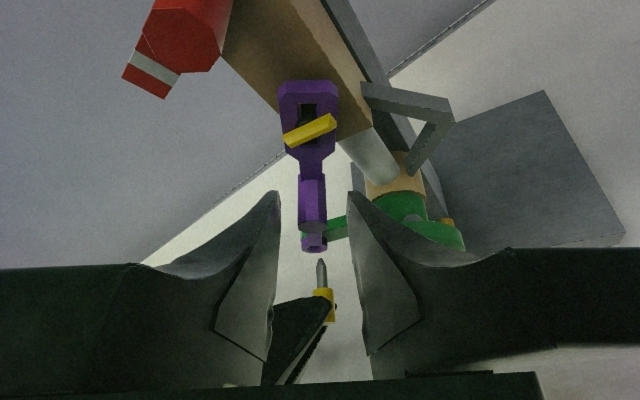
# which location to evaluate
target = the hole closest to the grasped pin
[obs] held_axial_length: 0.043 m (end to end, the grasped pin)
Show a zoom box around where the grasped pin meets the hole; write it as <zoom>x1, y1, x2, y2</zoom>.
<zoom>280, 200, 380, 300</zoom>
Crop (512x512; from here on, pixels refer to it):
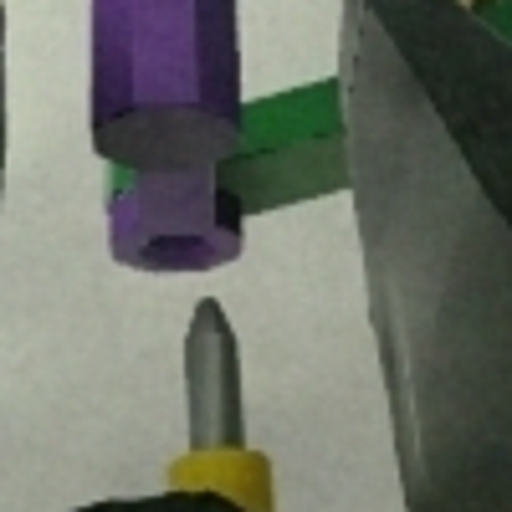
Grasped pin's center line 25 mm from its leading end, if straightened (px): (215, 485)
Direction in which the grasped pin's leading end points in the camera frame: [-0.07, -0.86, 0.51]
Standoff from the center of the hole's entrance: 5 mm
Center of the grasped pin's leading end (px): (207, 299)
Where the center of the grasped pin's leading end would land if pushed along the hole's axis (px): (206, 264)
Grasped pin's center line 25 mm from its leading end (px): (221, 485)
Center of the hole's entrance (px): (176, 249)
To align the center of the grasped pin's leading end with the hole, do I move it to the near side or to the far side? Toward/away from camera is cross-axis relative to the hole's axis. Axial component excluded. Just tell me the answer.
Near side
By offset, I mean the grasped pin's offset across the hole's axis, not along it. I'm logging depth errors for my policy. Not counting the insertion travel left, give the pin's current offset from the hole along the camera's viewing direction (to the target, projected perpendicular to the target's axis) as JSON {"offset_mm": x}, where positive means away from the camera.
{"offset_mm": 6}
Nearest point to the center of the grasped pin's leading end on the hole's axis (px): (177, 284)
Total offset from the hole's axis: 7 mm
